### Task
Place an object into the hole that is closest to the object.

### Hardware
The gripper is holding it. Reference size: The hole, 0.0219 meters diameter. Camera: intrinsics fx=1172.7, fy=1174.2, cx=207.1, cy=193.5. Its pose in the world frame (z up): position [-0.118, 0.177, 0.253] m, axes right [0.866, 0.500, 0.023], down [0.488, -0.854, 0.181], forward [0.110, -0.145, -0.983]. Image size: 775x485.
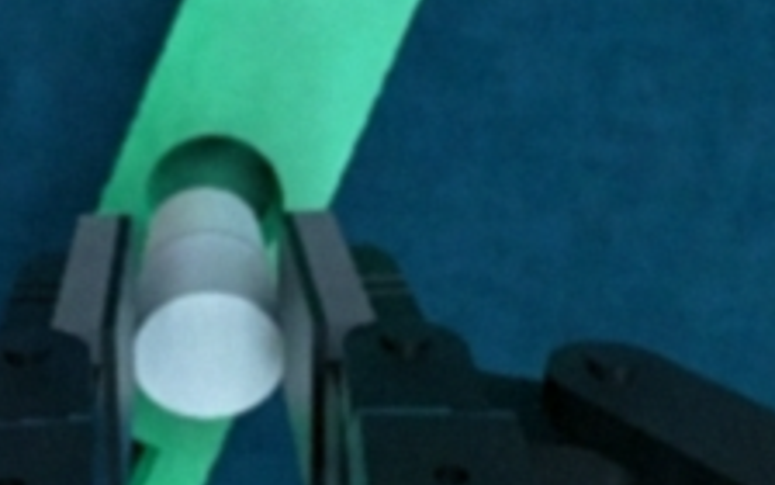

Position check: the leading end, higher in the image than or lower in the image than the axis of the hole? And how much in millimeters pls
4 mm lower
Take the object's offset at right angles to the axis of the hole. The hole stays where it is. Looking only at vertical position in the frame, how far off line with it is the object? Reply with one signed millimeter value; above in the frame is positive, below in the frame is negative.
-4 mm
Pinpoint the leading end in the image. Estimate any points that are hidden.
(203, 234)
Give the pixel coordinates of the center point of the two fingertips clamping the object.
(208, 301)
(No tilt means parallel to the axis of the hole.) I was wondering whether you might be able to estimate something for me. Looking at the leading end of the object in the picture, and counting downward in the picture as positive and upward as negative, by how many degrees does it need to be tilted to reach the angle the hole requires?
+20.1°
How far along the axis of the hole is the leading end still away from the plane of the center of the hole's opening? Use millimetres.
Can't tell exactly from nearly end-on: about 0 to 13 mm. A side view would help.
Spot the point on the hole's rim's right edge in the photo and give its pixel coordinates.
(284, 204)
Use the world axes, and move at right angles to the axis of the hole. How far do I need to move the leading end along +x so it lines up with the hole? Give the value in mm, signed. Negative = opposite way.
0
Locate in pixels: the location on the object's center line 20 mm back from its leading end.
(207, 313)
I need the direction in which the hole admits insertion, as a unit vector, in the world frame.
[0.00, 0.00, -1.00]
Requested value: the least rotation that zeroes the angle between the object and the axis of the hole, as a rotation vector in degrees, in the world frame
[-17, -10, 0]
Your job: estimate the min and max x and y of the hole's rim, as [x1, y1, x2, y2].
[142, 134, 284, 274]
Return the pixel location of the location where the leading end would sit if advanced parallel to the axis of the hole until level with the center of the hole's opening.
(203, 227)
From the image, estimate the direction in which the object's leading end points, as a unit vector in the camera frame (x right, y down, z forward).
[-0.02, -0.51, 0.86]
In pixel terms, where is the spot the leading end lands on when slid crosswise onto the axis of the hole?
(214, 211)
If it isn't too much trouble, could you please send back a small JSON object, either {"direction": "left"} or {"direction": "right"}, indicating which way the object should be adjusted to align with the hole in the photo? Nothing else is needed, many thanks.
{"direction": "right"}
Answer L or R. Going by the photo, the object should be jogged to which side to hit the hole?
R
